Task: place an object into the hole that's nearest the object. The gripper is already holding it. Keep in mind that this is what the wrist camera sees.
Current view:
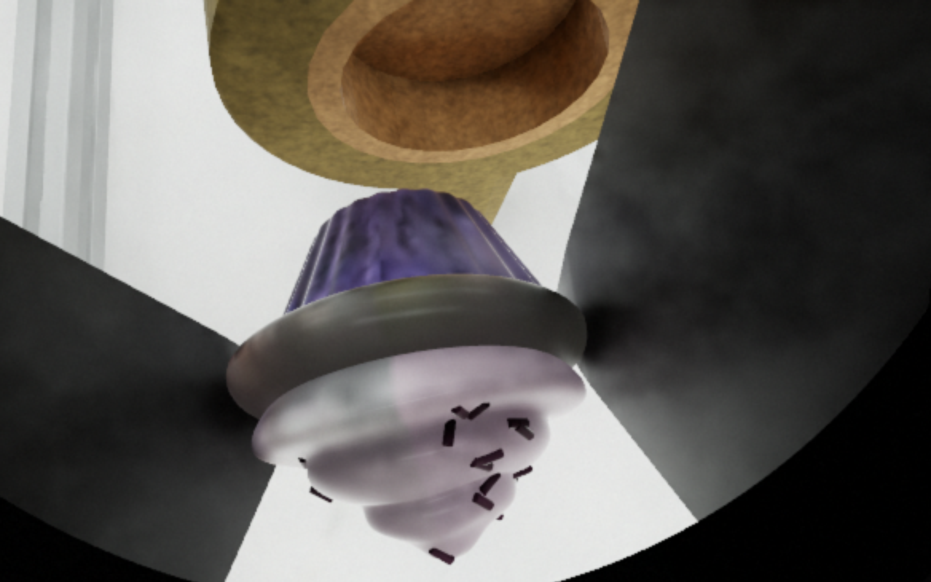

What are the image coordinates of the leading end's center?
(399, 235)
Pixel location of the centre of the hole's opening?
(474, 83)
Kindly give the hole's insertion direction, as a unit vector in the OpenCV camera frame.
[-0.17, -0.97, 0.18]
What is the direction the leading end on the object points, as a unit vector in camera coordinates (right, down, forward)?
[-0.18, -0.91, 0.36]
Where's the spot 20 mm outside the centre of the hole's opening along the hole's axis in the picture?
(498, 199)
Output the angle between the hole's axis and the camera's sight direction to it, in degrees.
57
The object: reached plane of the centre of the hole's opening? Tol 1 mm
no
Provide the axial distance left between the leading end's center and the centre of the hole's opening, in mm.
18.9
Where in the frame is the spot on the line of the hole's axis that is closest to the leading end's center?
(496, 192)
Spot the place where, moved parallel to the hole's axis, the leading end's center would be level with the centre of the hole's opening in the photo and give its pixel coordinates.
(383, 137)
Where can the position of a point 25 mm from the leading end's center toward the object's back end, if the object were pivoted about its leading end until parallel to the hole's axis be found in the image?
(423, 375)
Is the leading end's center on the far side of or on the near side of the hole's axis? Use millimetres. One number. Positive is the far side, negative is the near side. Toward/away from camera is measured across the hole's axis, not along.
11.0
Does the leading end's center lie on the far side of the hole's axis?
yes
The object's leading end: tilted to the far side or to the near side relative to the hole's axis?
far side
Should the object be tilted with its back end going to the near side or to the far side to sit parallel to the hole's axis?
far side
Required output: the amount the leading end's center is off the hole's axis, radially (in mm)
20.2
